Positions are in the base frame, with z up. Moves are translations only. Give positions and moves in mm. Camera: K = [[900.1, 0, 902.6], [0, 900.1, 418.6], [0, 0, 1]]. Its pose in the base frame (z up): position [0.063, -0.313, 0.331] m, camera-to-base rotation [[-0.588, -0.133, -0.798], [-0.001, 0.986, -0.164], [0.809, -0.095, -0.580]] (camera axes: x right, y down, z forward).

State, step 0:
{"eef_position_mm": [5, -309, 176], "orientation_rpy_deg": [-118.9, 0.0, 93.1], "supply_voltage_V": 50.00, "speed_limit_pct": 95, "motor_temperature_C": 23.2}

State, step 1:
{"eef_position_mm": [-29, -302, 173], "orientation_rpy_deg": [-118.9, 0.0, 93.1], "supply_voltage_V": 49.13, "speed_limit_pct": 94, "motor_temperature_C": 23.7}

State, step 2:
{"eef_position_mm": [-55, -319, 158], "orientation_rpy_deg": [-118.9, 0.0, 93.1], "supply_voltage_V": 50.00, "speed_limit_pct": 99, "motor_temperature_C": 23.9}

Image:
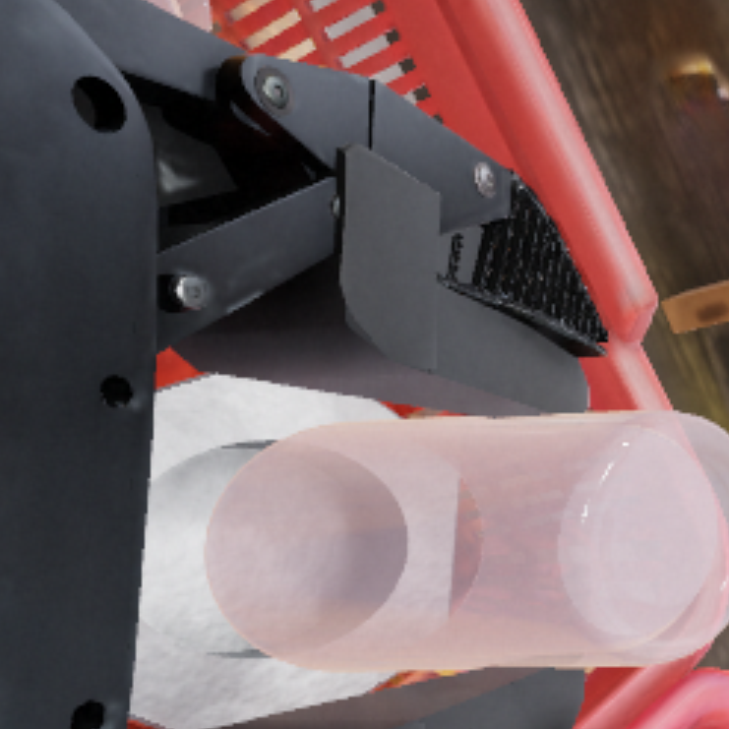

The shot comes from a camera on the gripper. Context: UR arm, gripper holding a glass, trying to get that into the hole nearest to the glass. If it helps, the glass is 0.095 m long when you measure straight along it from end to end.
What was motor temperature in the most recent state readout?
23.9 C
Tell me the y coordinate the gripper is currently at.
-319
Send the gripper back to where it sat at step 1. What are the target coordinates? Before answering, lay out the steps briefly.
Now at [-55, -319, 158]
Move by [26, 17, 15]
x: -55 + 26 = -29
y: -319 + 17 = -302
z: 158 + 15 = 173
Final answer: [-29, -302, 173]
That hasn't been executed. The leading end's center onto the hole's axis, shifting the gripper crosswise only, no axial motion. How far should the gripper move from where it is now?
[-3, 0, 0]
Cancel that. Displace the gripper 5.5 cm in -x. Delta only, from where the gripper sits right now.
[-55, 0, 0]
